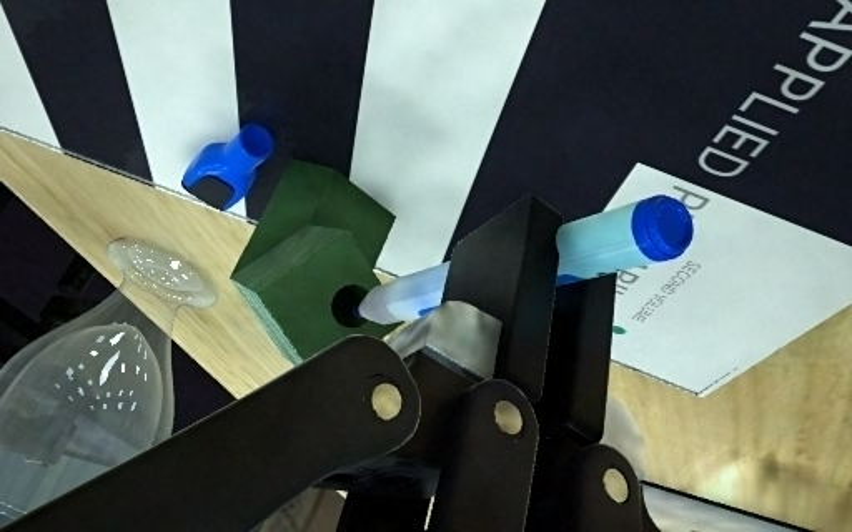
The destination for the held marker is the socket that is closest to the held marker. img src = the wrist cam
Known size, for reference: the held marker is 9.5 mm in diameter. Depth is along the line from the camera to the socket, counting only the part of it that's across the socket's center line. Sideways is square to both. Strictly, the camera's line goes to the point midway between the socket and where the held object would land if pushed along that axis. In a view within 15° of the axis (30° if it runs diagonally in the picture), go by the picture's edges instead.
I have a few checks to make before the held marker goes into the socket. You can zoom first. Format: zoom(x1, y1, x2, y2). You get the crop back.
zoom(280, 240, 470, 430)
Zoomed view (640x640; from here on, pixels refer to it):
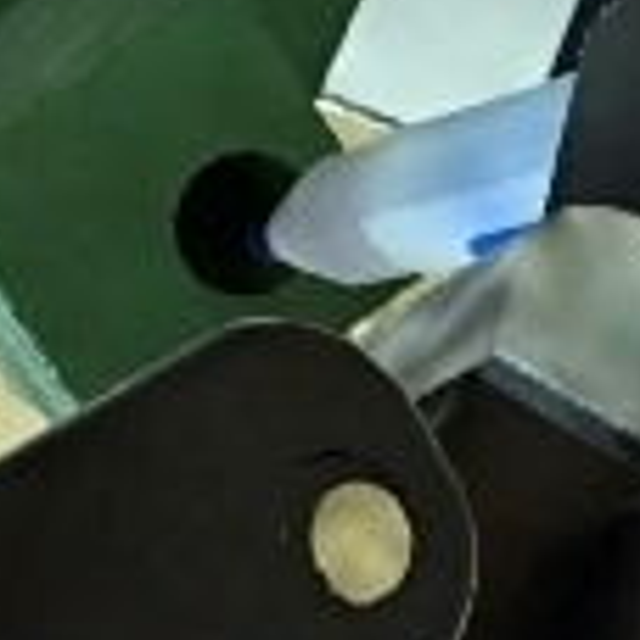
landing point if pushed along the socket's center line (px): (213, 224)

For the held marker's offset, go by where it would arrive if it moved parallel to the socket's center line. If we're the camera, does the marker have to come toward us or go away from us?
away from us

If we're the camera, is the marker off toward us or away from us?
toward us
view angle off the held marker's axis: 29 deg

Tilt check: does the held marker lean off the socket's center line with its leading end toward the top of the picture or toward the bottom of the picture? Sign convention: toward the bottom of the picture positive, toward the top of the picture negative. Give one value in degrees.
17
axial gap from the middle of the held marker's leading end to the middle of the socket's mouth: 11.2 mm
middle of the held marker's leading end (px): (257, 243)
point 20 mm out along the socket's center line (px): (332, 259)

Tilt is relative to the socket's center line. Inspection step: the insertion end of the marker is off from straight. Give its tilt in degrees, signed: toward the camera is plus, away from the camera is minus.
5°

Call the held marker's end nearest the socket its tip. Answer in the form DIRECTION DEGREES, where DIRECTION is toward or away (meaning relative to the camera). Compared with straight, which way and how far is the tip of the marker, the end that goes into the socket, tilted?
toward 5
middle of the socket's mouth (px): (246, 224)
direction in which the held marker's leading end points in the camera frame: [-0.53, 0.17, 0.83]
